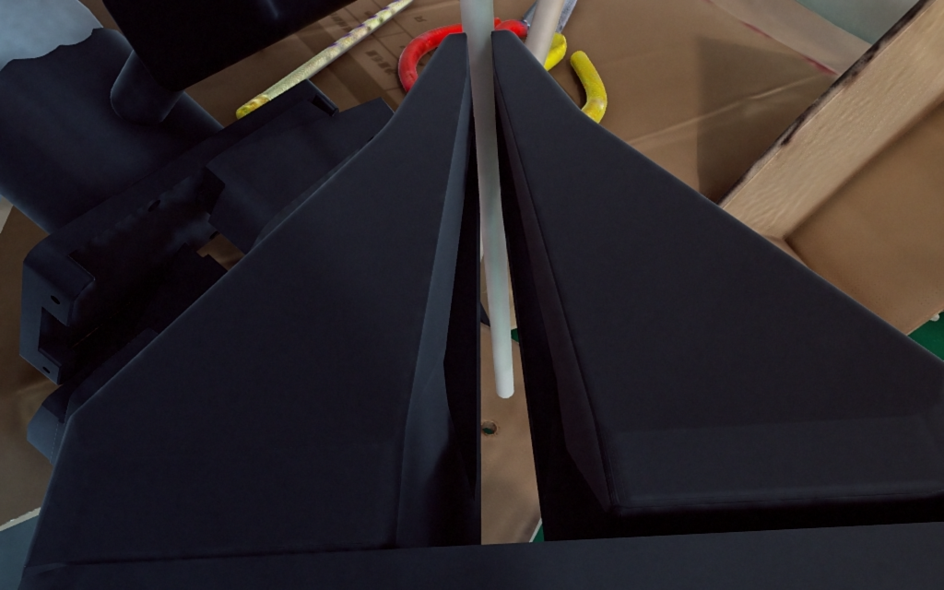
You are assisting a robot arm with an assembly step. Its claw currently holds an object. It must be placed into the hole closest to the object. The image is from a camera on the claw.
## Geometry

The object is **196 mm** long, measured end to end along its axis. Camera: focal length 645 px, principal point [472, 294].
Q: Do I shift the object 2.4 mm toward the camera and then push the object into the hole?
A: Not yet. That move goes the wrong way. Tilt the object's top 12° right and 10° away from the camera, pivoting on its bottom. Move the object 2.4 mm away from the camera. Then push it straight in.
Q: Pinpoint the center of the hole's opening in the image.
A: [489, 427]
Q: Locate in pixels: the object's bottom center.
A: [505, 391]
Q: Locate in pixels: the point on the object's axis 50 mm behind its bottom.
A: [496, 273]
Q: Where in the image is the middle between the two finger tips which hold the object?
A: [481, 68]
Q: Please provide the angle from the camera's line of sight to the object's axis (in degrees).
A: 29°
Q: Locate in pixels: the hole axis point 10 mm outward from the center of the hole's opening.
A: [496, 409]
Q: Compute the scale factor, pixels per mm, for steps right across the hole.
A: 3.4
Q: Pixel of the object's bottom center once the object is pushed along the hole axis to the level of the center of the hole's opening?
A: [488, 434]
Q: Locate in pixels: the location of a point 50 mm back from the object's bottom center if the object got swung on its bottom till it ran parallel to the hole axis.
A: [557, 260]
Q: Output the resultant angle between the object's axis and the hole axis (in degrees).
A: 16°
